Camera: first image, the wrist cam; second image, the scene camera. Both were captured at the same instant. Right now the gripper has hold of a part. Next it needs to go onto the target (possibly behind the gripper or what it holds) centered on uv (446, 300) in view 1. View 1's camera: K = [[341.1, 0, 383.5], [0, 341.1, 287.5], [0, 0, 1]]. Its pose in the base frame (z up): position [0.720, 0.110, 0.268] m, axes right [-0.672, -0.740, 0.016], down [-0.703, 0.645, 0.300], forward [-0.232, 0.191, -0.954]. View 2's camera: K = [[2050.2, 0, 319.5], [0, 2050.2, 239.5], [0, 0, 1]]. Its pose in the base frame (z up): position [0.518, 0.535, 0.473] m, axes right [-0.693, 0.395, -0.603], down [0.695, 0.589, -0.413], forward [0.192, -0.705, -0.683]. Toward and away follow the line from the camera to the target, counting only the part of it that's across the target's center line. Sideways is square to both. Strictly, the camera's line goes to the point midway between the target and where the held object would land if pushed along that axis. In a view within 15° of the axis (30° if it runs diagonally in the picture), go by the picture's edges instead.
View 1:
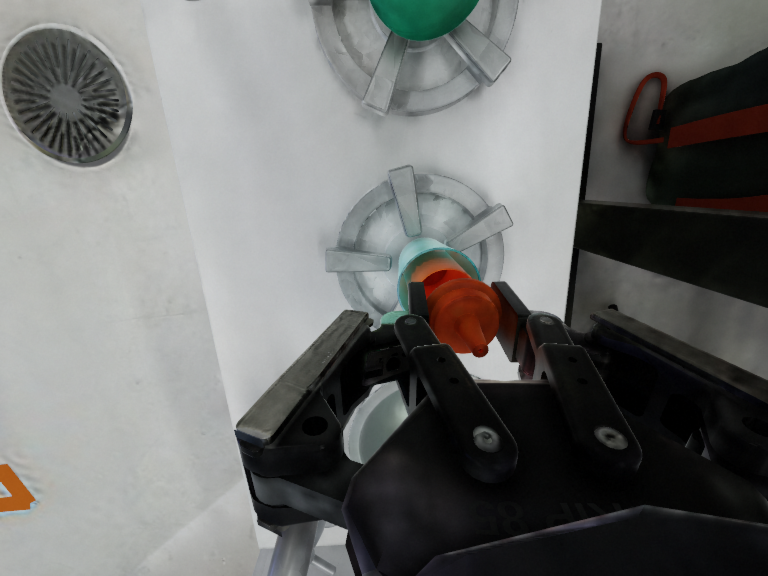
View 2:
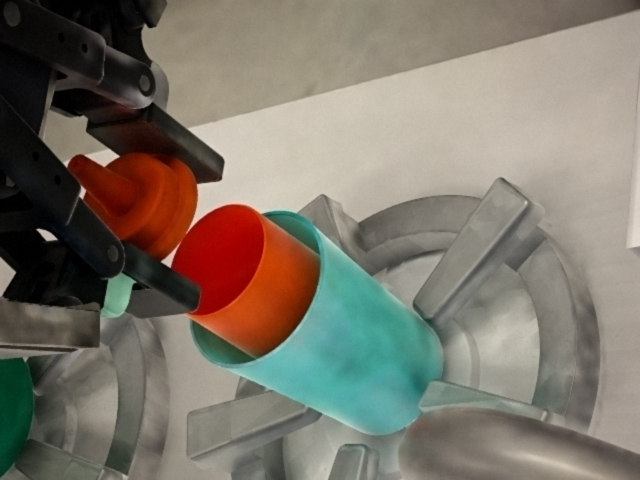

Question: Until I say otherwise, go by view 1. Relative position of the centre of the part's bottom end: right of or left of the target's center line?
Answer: right
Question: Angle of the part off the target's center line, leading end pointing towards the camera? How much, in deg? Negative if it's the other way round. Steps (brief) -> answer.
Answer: If it were straight, the part would be seen about 26° from end-on
It's seen about 30° from end-on
Its rear end leans 30 - 26 = 4° farther from the camera, so its leading end points closer to the camera
Answer: +4
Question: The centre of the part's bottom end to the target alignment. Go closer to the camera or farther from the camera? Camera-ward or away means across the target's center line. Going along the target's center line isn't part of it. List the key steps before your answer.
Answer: View 1: leading end at (460,314), target at (446,300)
View 2: leading end at (144,216), target at (215,259)
Let g be the gap along the axis, d the offset away from view 1's camera, and s the offset to the right in view 1
s ≈ 2.5 mm
In view 1 it looks 8.6 mm out along the axis: 0.38 g + 0.92 d - 0.02 s = 8.6
In view 2 it looks 22.6 mm out along the axis: 0.76 g - 0.31 d + 0.57 s = 22.6
Solving: g = 27.1 mm, d = -1.8 mm
Answer: farther
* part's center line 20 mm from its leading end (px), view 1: (473,337)
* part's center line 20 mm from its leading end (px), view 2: (99,181)
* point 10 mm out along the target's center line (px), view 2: (192,244)
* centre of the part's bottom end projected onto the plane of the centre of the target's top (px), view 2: (208,256)
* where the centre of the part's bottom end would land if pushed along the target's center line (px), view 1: (448,295)
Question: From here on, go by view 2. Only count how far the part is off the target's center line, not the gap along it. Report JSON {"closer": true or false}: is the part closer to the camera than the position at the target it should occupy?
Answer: {"closer": false}
